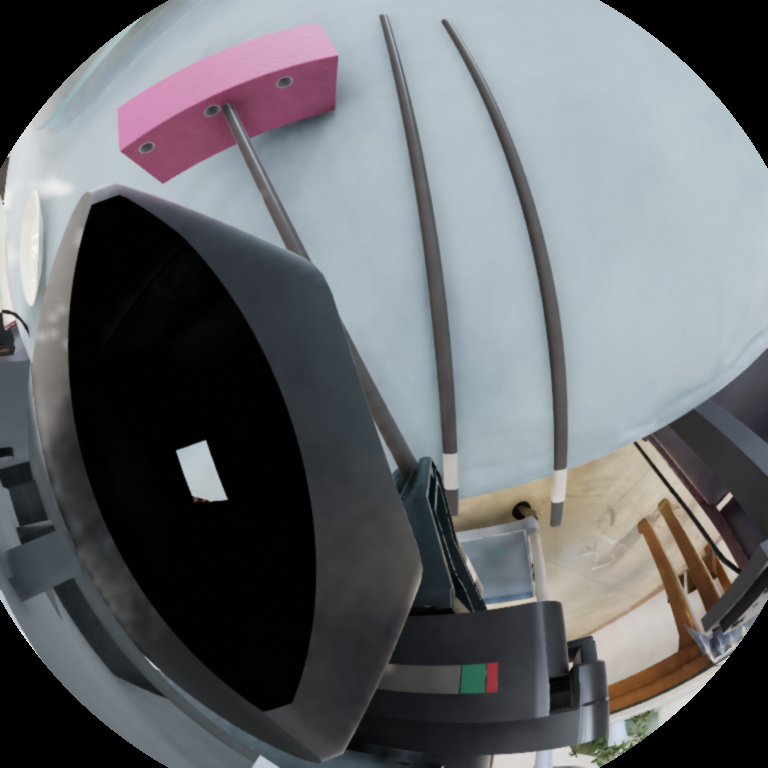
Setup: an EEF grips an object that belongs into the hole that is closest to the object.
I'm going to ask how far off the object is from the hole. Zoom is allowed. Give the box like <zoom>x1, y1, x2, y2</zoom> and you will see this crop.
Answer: <zoom>190, 50, 290, 150</zoom>
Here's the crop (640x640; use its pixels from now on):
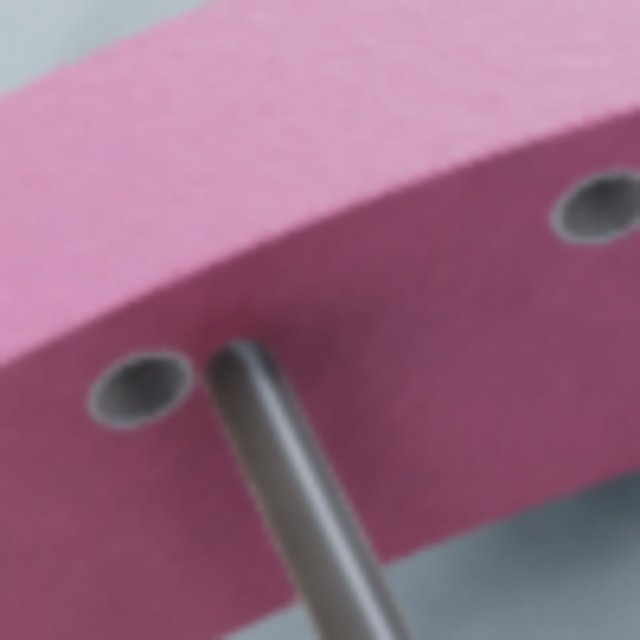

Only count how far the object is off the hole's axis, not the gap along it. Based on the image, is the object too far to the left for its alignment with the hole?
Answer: No

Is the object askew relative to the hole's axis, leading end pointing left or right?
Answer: Left

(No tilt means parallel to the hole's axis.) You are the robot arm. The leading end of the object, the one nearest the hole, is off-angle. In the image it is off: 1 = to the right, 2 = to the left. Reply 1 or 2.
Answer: 2
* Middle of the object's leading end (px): (232, 355)
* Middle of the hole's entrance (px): (141, 389)
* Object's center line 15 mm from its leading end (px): (307, 513)
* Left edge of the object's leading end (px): (197, 371)
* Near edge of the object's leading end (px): (227, 334)
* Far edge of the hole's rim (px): (150, 416)
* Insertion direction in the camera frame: [-0.36, -0.90, -0.25]
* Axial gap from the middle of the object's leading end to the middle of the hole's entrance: 0.8 mm
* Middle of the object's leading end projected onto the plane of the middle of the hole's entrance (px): (230, 348)
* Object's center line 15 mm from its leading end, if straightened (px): (282, 514)
